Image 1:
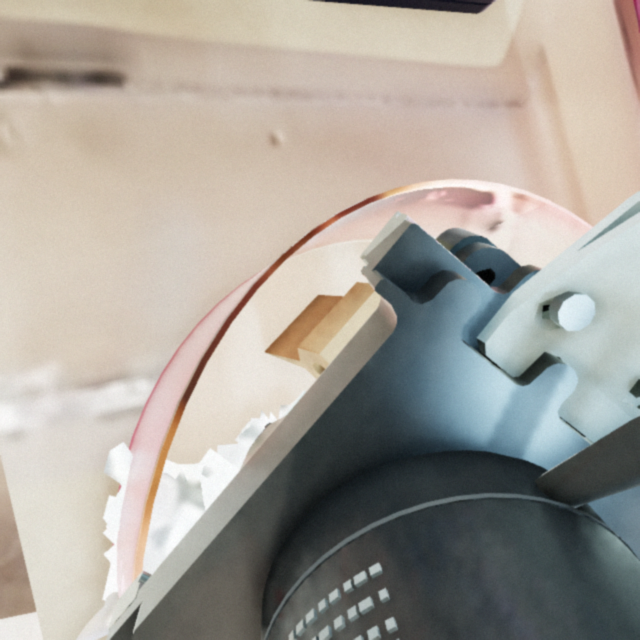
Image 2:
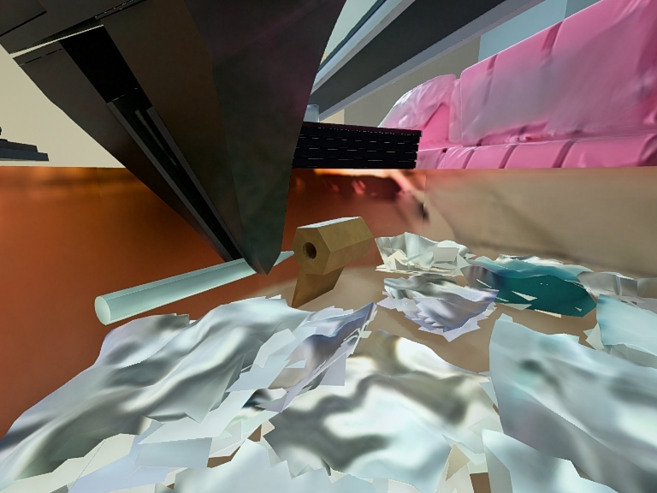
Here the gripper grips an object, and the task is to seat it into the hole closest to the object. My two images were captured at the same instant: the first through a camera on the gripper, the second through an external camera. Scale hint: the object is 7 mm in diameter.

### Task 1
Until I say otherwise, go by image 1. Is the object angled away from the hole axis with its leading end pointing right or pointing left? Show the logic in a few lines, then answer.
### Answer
Leading end at [305, 391]
10 mm back along its center line: [292, 413]
If it were straight, that would be at [288, 410]
The difference has a component of 4.6 px right
At about 2.62 px/mm, that's 4.6 / 2.62 = 1.8 mm
Its rear end leans asin(1.8 / 10) = 10° that way, so its leading end points left
Answer: left
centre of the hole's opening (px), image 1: [321, 371]
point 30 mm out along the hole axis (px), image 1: [273, 427]
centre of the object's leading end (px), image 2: [292, 252]
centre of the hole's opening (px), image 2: [309, 251]
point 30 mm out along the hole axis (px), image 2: [262, 266]
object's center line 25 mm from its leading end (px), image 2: [256, 263]
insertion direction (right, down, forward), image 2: [0.61, -0.20, 0.76]
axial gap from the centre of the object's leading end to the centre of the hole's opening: 11.5 mm
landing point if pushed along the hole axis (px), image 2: [309, 247]
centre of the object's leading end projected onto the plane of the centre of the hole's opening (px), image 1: [323, 370]

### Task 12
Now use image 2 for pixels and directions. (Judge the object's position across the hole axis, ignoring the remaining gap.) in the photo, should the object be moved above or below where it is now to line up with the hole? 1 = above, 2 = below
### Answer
2

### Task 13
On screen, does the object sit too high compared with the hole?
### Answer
Yes
